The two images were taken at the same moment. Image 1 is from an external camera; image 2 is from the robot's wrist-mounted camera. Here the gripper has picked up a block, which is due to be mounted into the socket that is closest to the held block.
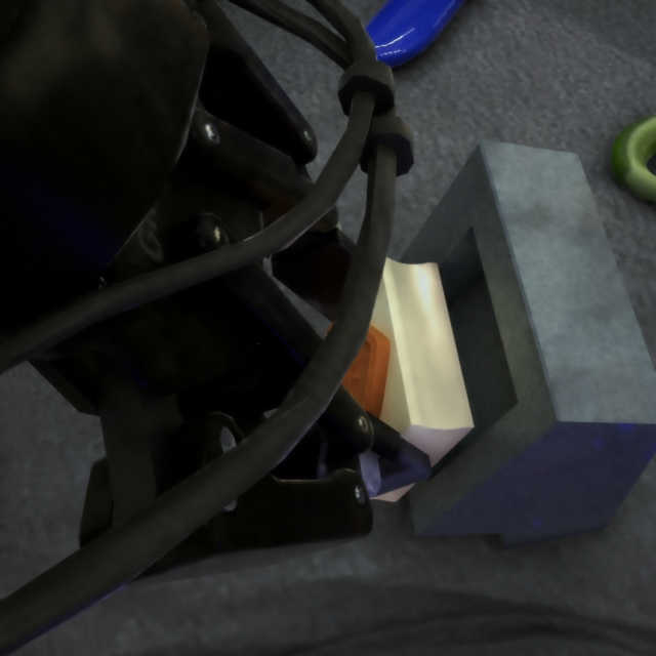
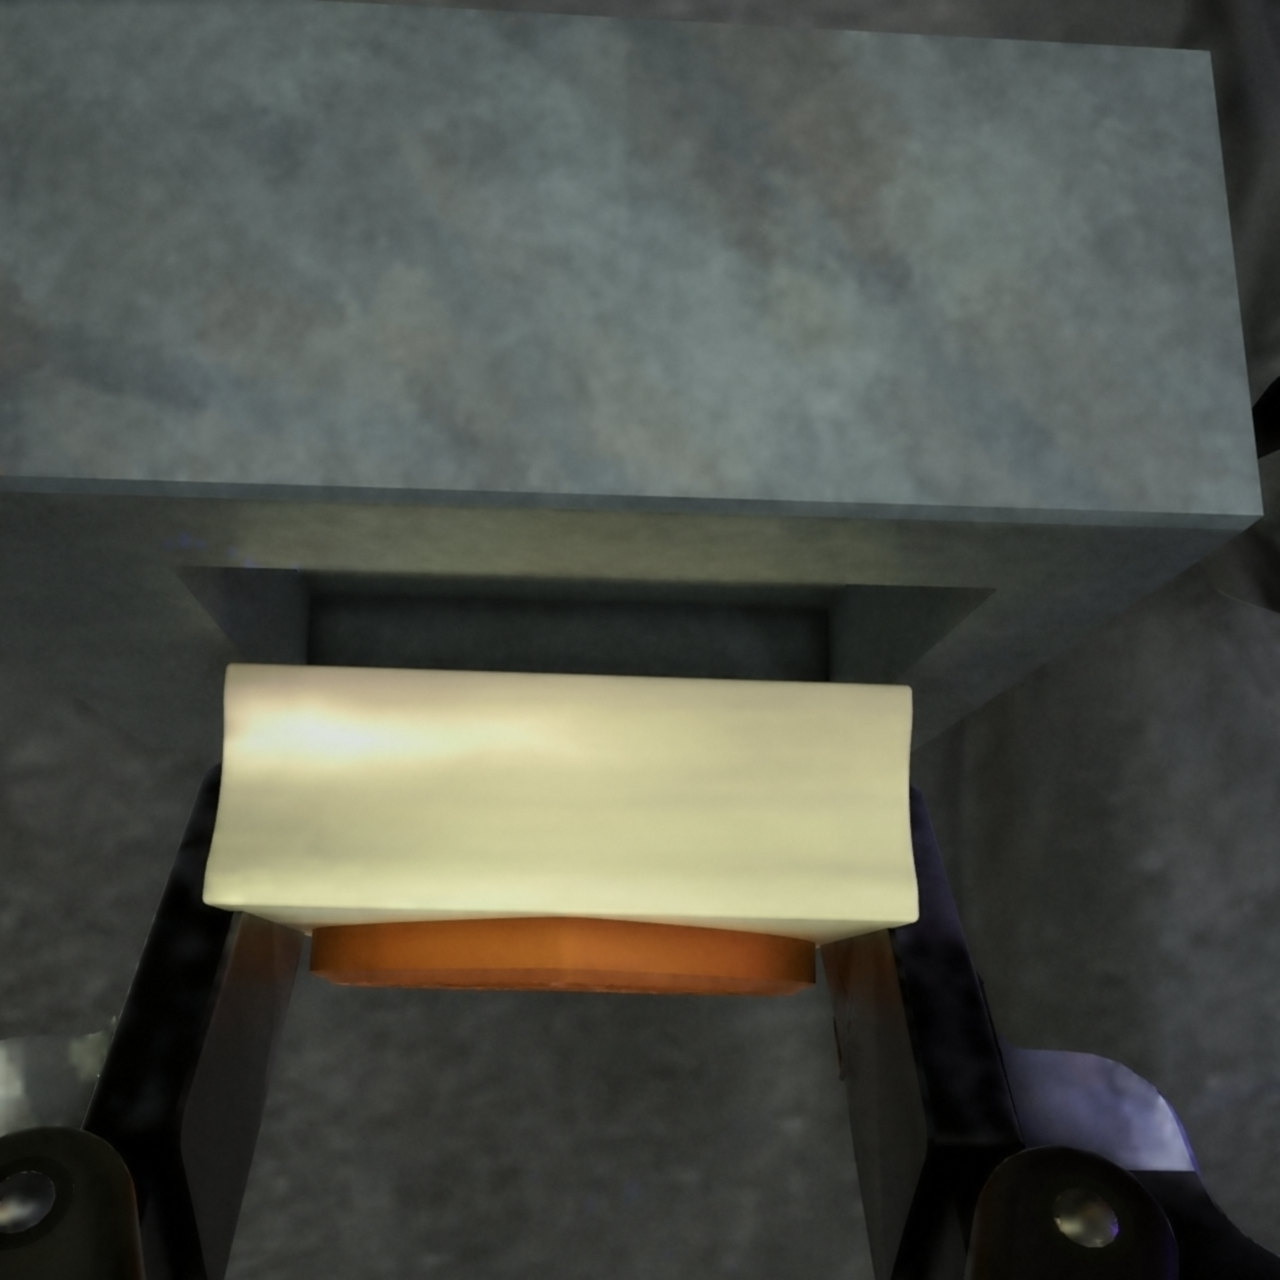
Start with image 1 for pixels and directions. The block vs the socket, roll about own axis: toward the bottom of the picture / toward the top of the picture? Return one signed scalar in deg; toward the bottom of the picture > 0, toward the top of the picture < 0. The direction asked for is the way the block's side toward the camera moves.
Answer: -1
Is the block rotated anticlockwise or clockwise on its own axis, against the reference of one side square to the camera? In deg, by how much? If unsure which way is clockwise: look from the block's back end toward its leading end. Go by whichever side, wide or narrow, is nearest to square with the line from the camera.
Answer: 30° anticlockwise
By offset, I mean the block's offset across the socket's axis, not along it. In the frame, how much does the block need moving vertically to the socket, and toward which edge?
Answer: 8.0 mm, toward the top edge
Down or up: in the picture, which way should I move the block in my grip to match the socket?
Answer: up
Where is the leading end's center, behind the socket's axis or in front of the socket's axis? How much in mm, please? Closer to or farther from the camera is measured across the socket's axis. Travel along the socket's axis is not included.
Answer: 14.7 mm behind
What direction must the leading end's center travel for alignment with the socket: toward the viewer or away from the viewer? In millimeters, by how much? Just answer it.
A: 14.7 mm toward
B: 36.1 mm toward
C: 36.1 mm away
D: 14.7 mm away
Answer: A
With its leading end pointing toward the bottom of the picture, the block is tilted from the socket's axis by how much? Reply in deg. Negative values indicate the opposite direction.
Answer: +1
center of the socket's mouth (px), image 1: [448, 358]
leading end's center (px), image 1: [416, 385]
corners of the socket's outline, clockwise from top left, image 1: [471, 225], [518, 402], [427, 483], [396, 325]
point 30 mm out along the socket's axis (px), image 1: [346, 353]
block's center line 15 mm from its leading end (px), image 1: [368, 382]
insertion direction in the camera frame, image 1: [0.94, 0.06, 0.34]
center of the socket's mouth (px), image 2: [579, 672]
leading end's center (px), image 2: [571, 738]
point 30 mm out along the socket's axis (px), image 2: [572, 1059]
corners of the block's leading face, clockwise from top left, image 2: [225, 660], [913, 683], [802, 789], [335, 775]
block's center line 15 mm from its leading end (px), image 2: [565, 903]
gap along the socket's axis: 2.3 mm
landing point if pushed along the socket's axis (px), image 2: [571, 714]
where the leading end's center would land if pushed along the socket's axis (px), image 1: [423, 385]
